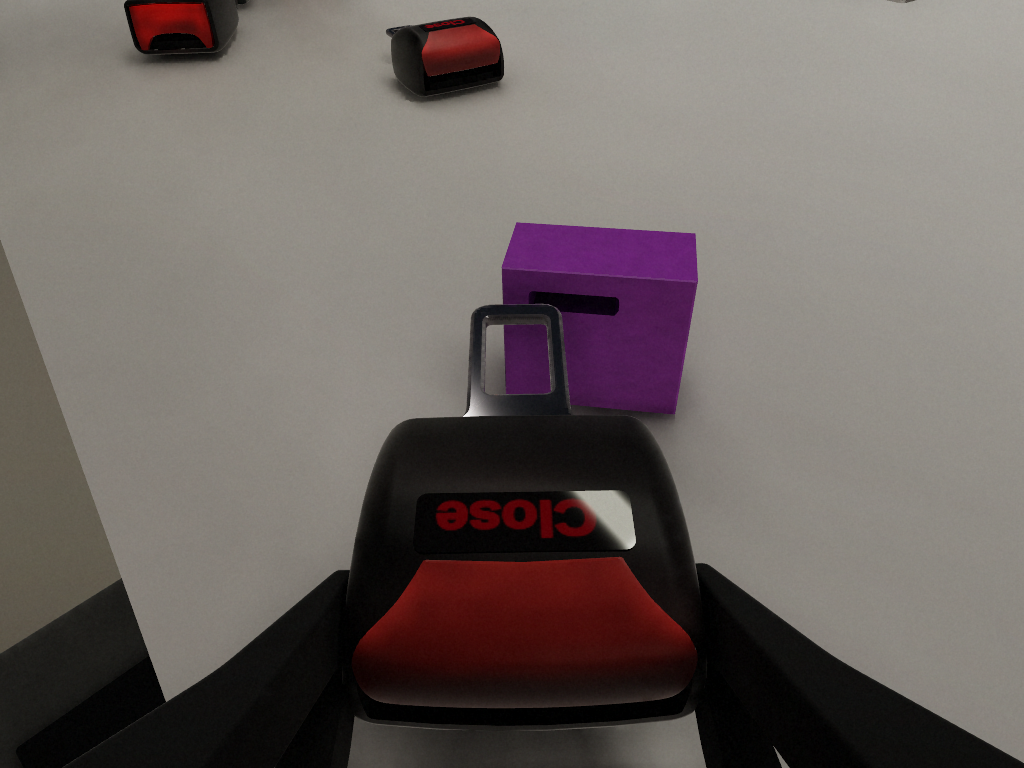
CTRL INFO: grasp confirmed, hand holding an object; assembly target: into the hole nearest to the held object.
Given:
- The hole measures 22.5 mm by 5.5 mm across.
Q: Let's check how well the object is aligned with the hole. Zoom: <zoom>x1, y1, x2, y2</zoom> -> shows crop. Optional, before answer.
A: <zoom>290, 180, 820, 710</zoom>
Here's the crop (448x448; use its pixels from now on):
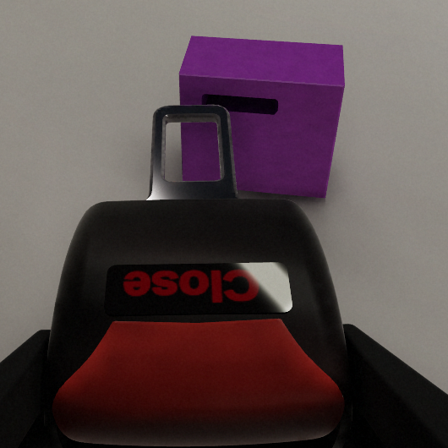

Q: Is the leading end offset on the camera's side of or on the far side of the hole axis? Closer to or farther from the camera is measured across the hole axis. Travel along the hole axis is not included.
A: camera's side

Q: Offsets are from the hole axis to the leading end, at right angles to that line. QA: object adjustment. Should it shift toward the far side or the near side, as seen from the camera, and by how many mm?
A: Far side, 8 mm

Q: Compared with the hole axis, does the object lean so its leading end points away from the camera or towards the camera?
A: towards

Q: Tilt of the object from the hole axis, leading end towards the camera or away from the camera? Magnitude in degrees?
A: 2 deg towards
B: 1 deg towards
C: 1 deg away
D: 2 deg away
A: A

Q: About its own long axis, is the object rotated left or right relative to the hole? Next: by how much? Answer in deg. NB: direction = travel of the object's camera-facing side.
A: 1 deg right

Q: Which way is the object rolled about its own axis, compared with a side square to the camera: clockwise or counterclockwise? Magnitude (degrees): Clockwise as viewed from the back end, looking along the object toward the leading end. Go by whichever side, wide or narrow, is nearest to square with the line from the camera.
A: 1 deg clockwise
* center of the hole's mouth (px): (239, 104)
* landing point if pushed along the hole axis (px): (201, 71)
